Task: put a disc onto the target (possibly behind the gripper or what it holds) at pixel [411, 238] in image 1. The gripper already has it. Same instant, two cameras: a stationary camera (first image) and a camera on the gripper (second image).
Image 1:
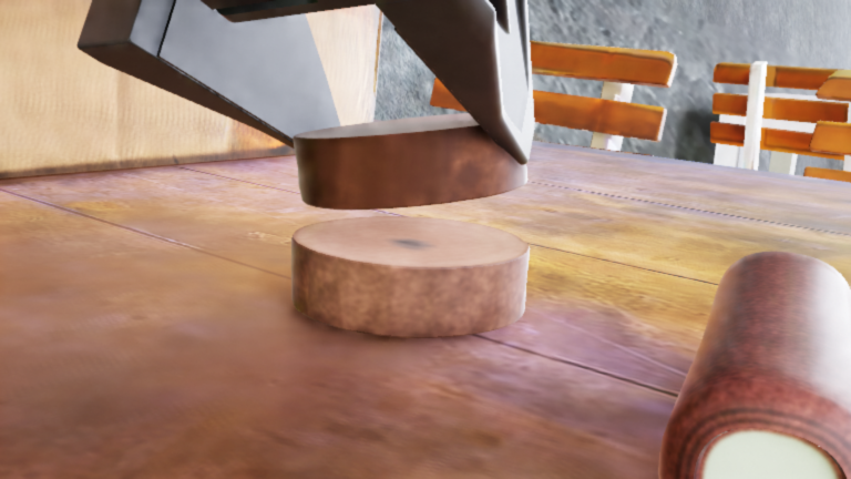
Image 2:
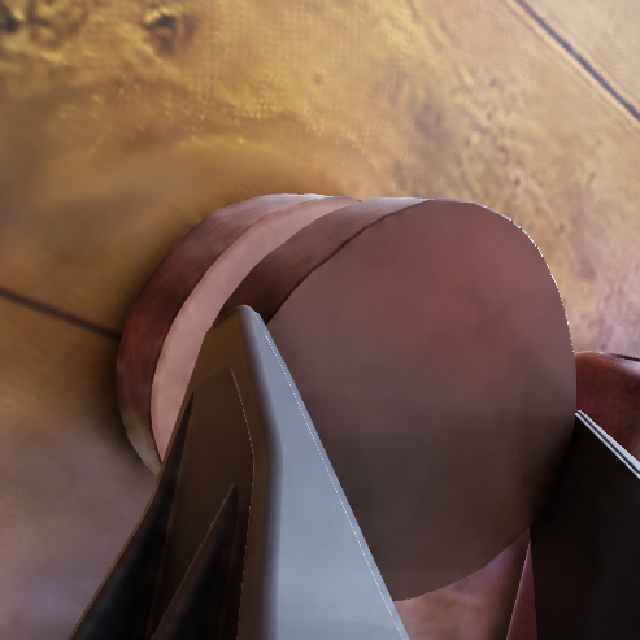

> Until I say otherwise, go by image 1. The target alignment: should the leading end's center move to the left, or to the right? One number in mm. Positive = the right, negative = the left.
-0.5
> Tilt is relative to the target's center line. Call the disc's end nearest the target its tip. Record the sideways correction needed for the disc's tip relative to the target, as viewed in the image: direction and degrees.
Left, 9°
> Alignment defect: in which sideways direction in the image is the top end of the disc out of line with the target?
Left
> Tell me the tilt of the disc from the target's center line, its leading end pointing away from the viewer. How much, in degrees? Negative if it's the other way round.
-1
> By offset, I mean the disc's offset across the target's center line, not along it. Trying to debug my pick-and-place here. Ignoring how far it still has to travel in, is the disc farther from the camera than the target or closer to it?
Farther
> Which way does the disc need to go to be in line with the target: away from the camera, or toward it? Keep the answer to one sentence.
It needs to go toward the camera.
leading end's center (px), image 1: (416, 188)
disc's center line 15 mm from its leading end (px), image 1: (411, 136)
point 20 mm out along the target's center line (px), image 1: (415, 170)
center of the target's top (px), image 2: (322, 372)
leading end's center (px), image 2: (367, 385)
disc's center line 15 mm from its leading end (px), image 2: (409, 408)
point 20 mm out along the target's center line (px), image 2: (384, 397)
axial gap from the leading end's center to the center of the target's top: 14.6 mm
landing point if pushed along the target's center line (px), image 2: (323, 368)
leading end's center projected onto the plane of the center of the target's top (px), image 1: (413, 237)
